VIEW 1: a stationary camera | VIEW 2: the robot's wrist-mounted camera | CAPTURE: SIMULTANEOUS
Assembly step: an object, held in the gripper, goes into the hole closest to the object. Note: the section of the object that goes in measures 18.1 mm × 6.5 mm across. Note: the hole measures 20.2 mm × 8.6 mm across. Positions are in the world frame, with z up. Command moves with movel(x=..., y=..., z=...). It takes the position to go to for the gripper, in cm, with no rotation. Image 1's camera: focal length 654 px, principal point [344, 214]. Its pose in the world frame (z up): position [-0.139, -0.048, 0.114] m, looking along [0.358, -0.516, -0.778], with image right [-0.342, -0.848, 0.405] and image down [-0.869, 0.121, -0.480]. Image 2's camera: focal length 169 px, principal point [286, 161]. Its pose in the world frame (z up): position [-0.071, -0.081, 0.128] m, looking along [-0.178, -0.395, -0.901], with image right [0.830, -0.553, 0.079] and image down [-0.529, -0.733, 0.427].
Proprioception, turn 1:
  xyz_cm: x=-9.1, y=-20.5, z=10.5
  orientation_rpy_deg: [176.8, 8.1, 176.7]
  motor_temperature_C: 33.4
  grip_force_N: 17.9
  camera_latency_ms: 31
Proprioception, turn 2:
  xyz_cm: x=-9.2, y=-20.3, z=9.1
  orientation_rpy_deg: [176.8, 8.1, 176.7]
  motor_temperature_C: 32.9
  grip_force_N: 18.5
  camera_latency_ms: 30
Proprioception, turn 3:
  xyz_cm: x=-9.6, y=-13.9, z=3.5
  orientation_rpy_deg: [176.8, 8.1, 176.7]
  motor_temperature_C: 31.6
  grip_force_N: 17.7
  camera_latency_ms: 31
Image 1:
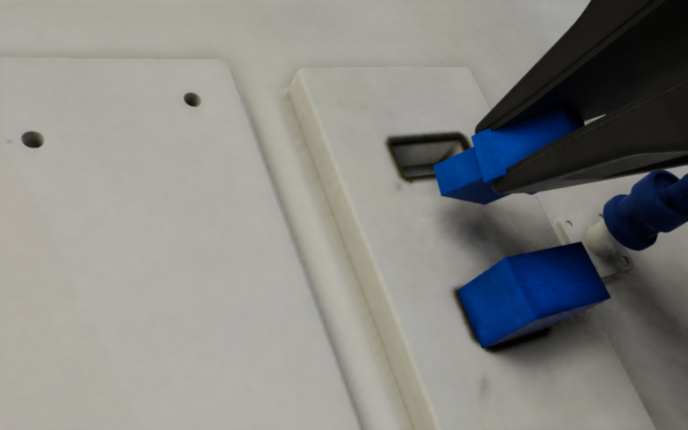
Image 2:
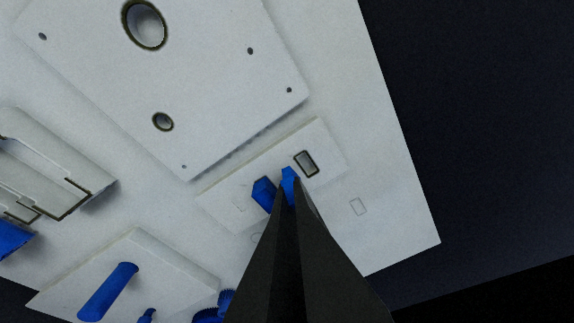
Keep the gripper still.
movel(x=-9.6, y=-13.9, z=3.5)
